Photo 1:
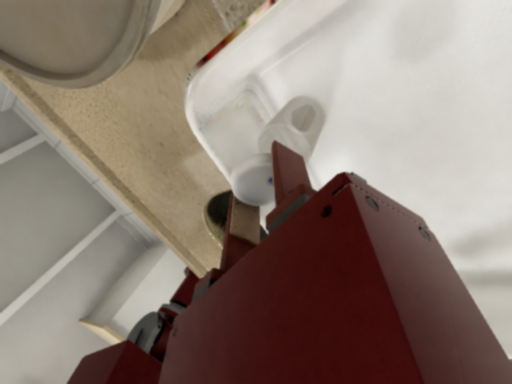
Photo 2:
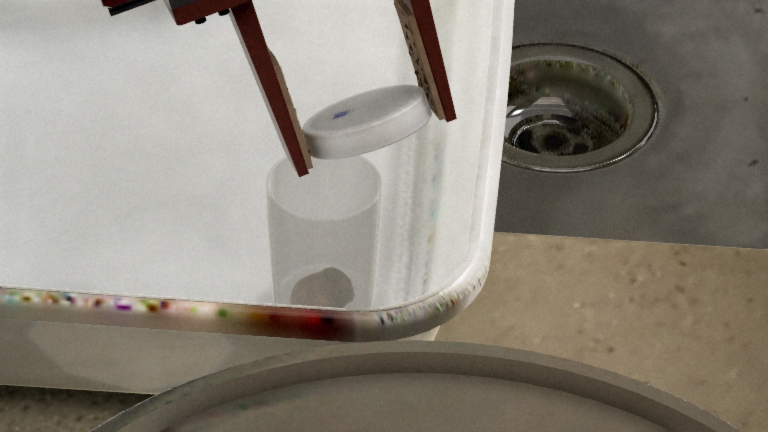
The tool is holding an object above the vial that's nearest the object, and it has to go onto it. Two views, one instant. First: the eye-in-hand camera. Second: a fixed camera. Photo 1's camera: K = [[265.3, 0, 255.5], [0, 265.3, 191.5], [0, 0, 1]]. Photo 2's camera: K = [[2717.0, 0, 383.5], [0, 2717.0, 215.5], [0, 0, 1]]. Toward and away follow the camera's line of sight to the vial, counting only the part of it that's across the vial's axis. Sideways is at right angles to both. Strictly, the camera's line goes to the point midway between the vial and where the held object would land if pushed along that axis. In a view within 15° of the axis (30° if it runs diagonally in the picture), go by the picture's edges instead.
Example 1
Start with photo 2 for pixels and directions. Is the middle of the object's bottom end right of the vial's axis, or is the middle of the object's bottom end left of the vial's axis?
right
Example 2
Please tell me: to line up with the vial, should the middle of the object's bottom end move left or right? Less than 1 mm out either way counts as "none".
left
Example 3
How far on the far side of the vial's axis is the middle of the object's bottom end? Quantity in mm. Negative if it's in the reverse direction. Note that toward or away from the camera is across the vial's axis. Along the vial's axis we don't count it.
5
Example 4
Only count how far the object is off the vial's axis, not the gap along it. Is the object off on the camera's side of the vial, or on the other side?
the other side
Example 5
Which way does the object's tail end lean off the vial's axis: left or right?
left
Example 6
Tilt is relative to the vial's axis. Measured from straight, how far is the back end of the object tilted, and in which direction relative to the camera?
22°, away from the camera
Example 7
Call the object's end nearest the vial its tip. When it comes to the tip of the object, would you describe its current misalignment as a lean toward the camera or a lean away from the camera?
Toward
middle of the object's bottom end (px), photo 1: [262, 177]
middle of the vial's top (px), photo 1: [282, 150]
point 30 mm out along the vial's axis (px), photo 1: [266, 174]
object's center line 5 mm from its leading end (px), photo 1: [262, 182]
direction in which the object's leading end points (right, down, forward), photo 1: [-0.08, -0.73, 0.68]
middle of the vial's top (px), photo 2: [324, 182]
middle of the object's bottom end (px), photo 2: [370, 133]
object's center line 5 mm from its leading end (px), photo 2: [365, 119]
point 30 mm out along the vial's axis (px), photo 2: [324, 113]
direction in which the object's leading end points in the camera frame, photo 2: [0.30, 0.90, 0.30]
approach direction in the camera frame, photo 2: [-0.02, 0.76, 0.65]
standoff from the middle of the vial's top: 17 mm
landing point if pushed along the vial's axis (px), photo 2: [369, 173]
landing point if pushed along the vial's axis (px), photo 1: [270, 163]
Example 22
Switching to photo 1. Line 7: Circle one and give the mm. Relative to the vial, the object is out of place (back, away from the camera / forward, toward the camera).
Back, away from the camera, 16 mm
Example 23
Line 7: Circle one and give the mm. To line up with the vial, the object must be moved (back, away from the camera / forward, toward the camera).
Forward, toward the camera, 16 mm
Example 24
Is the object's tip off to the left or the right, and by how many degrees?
The left, 27°
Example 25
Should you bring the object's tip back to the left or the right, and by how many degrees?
The right, 27°
